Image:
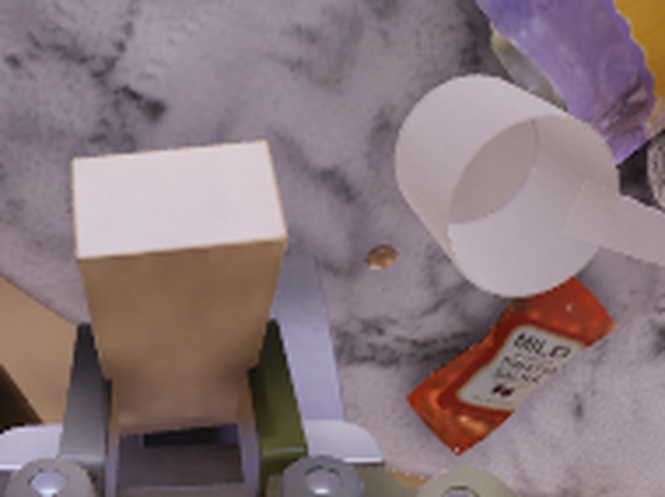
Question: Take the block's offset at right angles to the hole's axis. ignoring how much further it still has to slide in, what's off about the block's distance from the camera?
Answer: it's too far
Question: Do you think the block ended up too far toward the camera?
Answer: No
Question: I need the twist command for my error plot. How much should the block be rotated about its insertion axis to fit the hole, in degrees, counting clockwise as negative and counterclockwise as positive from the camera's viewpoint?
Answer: -4°
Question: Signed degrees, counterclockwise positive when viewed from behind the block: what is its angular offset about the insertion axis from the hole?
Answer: +4
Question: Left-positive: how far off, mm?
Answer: 5.3 mm
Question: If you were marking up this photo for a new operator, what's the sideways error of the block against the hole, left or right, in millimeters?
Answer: Left, 5.3 mm
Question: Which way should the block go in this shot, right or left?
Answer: It should go right.
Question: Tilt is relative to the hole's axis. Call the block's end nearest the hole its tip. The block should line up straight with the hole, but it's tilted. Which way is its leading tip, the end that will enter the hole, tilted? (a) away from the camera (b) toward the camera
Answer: a
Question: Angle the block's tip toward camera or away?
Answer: toward
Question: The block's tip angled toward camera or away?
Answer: away
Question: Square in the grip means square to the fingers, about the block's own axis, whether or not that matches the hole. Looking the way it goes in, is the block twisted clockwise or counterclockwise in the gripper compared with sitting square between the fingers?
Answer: It's twisted counterclockwise in the gripper.
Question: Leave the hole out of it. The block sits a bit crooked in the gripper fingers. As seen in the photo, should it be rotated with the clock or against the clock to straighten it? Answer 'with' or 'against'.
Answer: with
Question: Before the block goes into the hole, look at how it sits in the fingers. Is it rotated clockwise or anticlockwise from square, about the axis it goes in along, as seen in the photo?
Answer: It's rotated anticlockwise from square.
